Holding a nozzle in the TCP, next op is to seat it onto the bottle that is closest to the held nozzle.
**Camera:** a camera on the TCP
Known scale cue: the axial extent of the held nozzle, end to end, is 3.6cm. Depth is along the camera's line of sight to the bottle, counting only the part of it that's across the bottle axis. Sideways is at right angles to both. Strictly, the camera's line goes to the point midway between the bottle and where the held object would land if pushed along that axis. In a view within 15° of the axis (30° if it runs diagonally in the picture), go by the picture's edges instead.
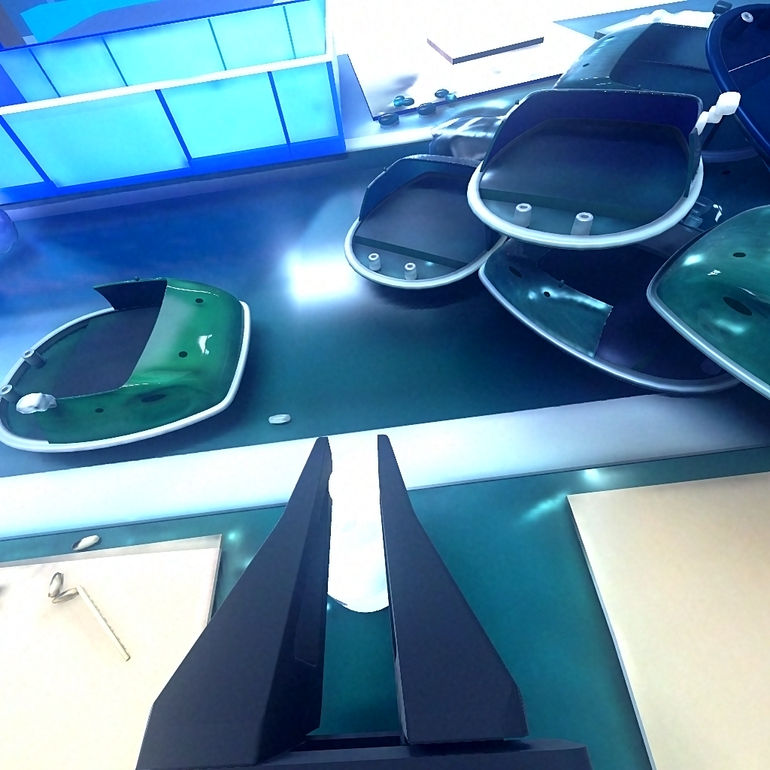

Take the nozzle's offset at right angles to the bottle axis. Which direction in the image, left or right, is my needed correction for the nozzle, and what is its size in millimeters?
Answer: Left, 8 mm
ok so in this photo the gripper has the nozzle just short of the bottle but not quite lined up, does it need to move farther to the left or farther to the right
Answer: farther to the left
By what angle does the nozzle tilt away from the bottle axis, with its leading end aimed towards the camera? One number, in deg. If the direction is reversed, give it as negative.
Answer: -16.2
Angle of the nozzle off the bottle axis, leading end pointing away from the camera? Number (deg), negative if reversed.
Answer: 16.2
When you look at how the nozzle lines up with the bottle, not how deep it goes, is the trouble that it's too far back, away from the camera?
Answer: Yes
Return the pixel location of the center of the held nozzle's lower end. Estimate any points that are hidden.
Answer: [357, 490]
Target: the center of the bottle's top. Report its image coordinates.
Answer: [345, 518]
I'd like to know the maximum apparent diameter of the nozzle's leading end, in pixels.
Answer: 50 px
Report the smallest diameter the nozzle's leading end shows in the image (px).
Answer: 48 px
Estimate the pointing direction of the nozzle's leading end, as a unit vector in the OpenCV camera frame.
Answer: [0.01, 0.37, 0.93]
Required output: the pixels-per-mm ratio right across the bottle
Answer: 2.8
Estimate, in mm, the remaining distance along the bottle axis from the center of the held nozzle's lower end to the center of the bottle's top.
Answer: 12 mm
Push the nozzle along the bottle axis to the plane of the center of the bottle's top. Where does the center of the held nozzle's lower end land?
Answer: [362, 502]
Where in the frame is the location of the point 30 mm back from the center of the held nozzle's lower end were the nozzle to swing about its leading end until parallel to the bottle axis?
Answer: [341, 451]
